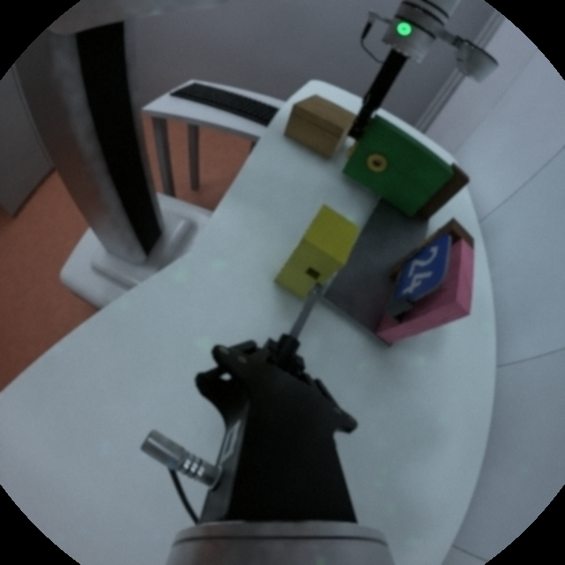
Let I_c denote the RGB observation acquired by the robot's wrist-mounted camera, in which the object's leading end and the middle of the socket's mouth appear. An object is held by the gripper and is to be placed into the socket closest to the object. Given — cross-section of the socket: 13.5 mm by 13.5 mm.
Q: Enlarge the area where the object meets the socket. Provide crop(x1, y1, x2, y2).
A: crop(280, 230, 380, 330)
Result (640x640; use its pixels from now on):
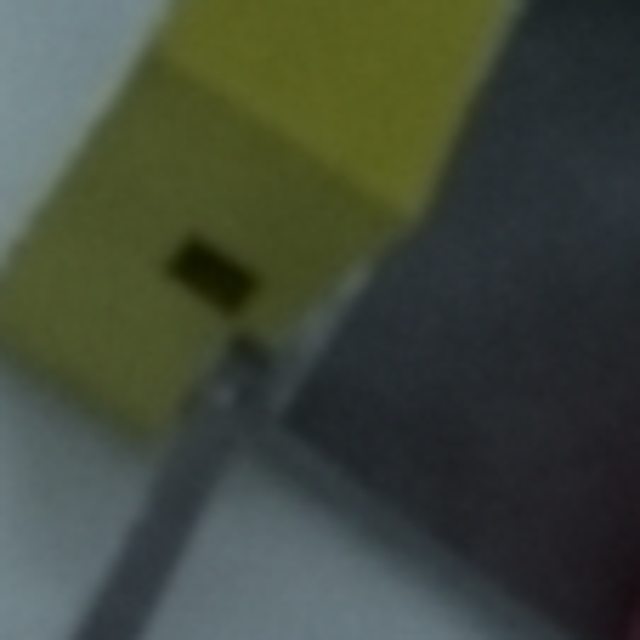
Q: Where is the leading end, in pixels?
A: [249, 343]
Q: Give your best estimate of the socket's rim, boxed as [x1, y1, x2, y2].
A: [158, 232, 273, 320]
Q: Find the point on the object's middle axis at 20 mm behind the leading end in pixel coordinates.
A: [192, 457]
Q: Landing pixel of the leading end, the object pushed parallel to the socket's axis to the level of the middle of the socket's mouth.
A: [269, 303]
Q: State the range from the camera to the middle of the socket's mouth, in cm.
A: 21.9 cm
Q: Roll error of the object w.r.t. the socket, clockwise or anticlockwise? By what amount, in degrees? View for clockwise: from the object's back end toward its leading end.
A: Unclear from this view: somewhere between 17° clockwise and 27° anticlockwise. A closer look or another angle would help.
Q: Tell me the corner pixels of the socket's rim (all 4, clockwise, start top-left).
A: [192, 232], [273, 284], [235, 320], [158, 271]
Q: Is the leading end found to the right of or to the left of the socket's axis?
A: Right
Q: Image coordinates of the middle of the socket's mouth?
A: [214, 277]
